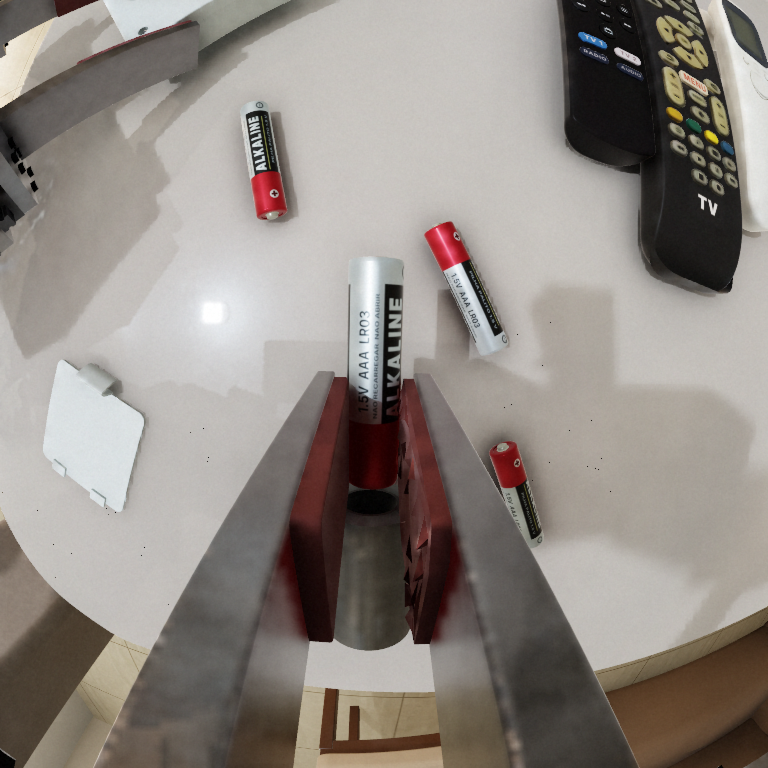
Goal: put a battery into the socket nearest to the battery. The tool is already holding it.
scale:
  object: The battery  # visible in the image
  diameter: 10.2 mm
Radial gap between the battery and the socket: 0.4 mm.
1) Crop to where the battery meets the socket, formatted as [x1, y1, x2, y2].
[250, 290, 520, 560]
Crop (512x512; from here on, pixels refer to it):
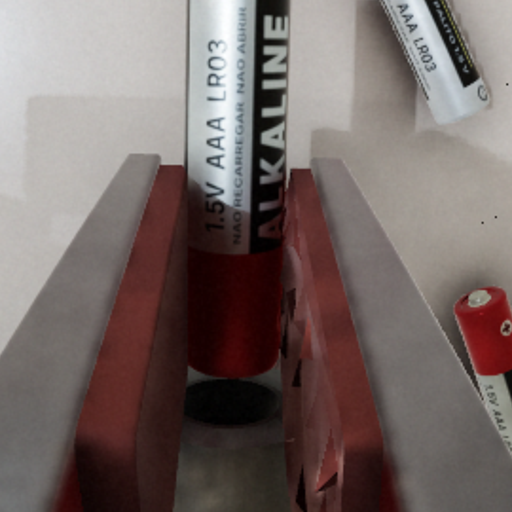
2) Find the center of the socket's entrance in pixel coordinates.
(227,400)
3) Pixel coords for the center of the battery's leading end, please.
(231,368)
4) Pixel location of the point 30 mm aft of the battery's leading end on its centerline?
(236,86)
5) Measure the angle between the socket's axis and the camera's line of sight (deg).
63 deg
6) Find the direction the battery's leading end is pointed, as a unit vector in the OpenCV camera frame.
[-0.02, 0.98, 0.20]
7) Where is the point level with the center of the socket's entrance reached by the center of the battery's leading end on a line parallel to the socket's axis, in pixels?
(231,391)
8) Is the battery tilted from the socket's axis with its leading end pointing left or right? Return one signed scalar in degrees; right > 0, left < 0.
0
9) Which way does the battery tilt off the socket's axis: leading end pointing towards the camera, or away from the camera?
away
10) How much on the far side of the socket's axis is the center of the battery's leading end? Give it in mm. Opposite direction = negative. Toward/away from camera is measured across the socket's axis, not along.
2.2
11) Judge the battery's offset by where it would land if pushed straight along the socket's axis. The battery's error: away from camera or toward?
Away from the camera.
